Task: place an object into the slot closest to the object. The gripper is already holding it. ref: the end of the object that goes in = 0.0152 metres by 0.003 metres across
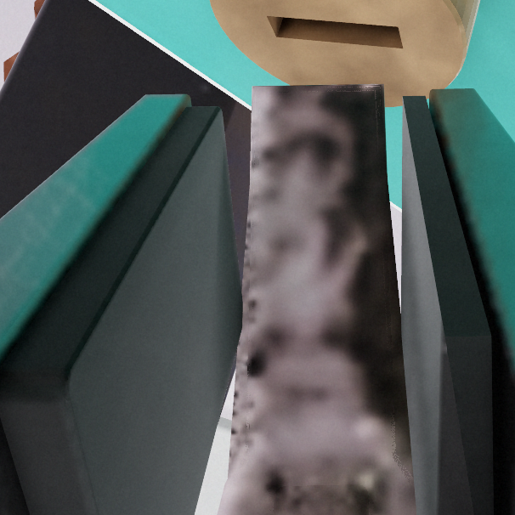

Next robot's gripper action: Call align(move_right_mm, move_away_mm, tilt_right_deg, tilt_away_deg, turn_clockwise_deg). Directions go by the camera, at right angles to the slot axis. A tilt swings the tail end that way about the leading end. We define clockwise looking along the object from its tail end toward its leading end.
align(-0.3, 0.4, -17, -1, -13)
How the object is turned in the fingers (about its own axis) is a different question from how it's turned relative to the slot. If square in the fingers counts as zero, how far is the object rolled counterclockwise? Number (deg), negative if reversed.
-1
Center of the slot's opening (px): (334, 32)
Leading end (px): (318, 89)
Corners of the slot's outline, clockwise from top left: (266, 15), (398, 26), (403, 48), (276, 37)
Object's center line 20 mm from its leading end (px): (319, 261)
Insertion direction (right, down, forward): [0.26, -0.91, 0.33]
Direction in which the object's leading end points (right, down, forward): [-0.02, -0.96, 0.27]
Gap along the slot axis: 8.1 mm
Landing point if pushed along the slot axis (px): (337, 31)
